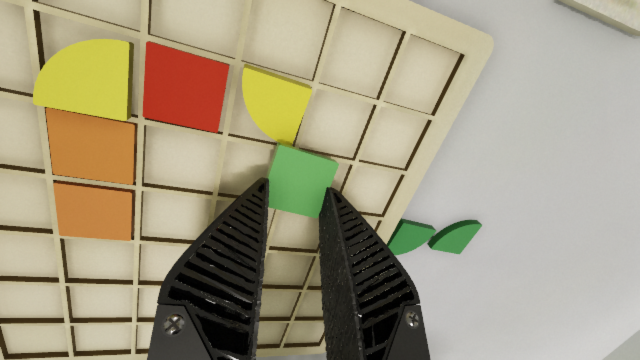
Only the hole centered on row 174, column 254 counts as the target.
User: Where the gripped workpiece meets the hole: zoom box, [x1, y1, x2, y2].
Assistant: [180, 50, 410, 280]
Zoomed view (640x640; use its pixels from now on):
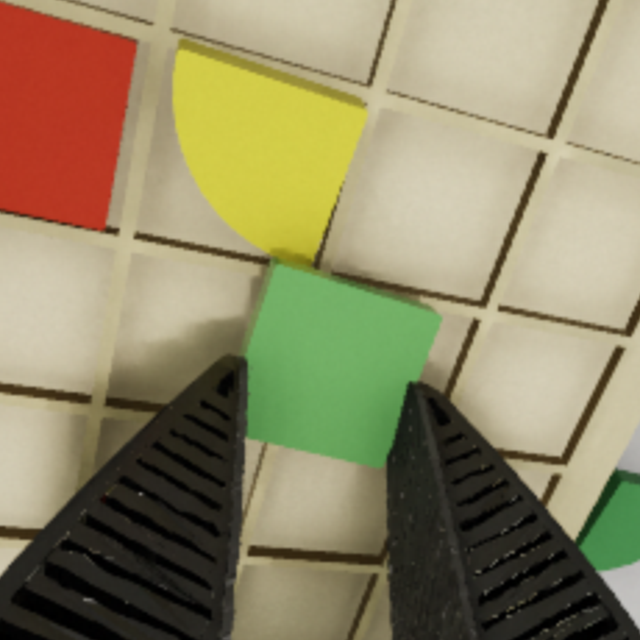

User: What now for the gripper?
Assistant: Swing the gripped workpiece's tail end 3 degrees left and 9 degrees away from the camera, pivoting on its leading end. Turn it 6 degrees counterclockwise, as seen from its tail end. Shift the gripped workpiece 17.9 mm left. Then push it straight in.
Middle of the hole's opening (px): (207, 347)
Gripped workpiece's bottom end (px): (326, 361)
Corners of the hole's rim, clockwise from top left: (130, 250), (314, 286), (272, 429), (103, 406)
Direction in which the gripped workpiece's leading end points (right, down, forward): [-0.26, -0.34, 0.90]
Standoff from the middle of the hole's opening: 11.0 mm
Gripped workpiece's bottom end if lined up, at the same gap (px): (209, 383)
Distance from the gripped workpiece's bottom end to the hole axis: 17.9 mm
